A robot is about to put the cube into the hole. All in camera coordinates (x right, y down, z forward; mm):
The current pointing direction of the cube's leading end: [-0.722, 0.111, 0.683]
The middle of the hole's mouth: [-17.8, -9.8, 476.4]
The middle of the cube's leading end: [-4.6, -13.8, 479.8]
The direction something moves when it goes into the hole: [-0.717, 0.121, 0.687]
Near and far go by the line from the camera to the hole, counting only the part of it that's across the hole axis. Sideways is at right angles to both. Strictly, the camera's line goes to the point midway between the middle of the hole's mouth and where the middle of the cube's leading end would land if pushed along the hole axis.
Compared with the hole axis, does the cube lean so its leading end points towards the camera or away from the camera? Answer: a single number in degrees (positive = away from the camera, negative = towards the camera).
0
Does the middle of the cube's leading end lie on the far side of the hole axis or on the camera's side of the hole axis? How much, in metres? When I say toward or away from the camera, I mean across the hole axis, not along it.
far side, 0.0120 m
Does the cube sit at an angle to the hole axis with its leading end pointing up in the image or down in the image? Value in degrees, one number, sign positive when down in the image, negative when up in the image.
-1
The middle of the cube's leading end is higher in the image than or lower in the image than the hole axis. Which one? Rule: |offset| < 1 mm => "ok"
higher
